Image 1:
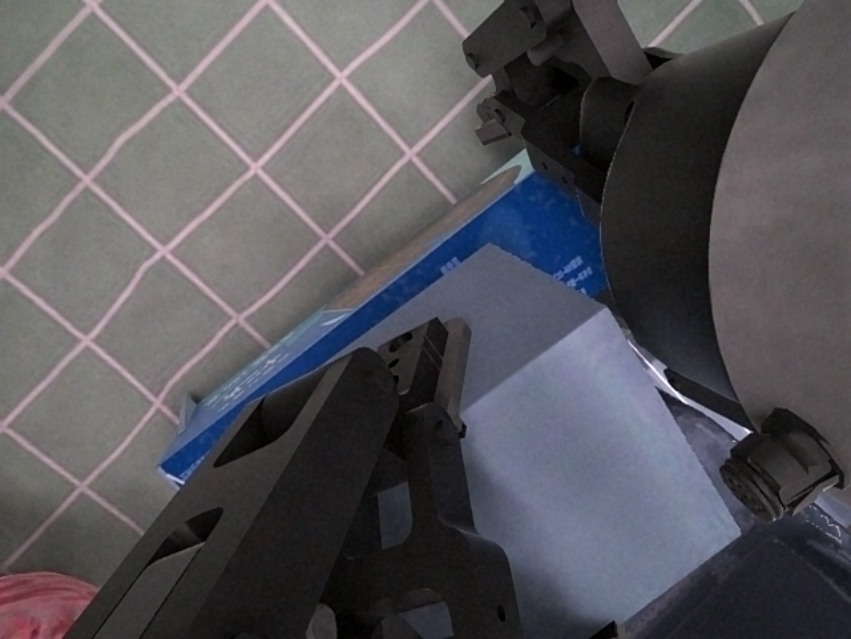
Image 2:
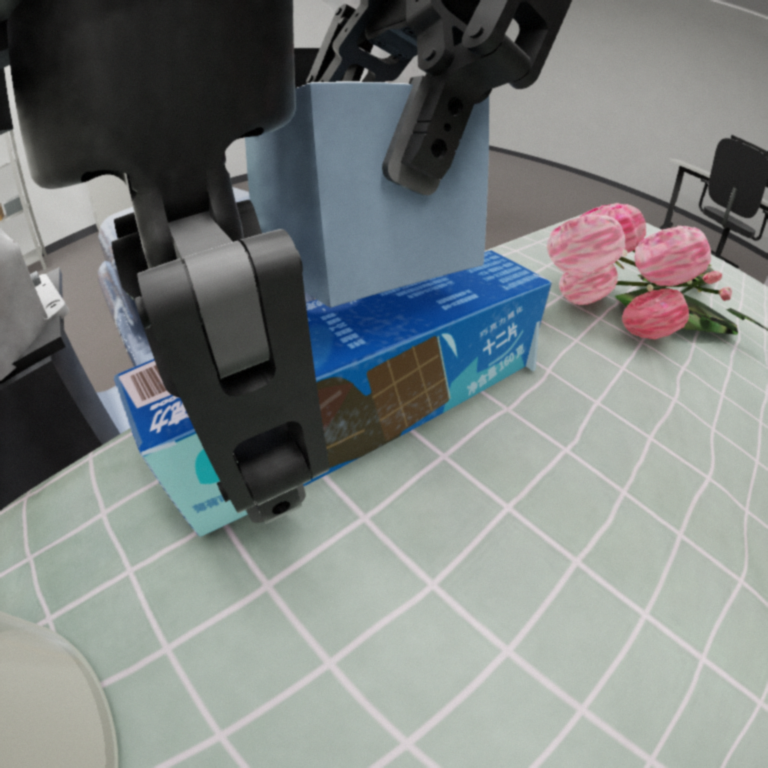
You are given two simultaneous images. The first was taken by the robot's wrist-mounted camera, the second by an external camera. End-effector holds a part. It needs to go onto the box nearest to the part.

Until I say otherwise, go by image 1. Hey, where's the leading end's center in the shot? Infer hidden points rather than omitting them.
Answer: (461, 392)
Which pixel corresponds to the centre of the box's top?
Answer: (446, 326)
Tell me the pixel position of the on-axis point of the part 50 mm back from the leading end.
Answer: (517, 473)
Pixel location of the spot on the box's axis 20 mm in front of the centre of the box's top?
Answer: (459, 338)
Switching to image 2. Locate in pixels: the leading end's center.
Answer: (362, 260)
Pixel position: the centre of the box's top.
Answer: (363, 315)
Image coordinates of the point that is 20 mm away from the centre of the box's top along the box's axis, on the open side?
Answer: (363, 272)
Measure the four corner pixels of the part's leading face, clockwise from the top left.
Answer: (257, 262), (389, 231), (484, 265), (319, 311)
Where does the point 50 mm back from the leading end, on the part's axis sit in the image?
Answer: (355, 146)
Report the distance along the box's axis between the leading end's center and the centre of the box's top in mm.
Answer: 16.7 mm
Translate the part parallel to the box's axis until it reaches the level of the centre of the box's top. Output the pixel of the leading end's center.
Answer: (363, 293)
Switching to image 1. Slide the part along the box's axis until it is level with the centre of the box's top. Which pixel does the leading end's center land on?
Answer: (450, 378)
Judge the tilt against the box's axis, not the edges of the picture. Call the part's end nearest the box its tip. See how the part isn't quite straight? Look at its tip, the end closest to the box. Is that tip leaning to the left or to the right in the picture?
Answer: Left
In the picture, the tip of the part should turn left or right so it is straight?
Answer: right
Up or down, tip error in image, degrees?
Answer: Up 6.1°
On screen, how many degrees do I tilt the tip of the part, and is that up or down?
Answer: 6.1°, down
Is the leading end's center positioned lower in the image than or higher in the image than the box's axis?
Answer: Lower
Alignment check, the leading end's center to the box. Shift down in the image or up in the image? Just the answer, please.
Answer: Up
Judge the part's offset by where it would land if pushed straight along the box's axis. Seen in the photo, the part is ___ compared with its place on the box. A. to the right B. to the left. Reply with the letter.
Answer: A
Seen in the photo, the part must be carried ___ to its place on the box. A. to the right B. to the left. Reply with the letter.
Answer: B
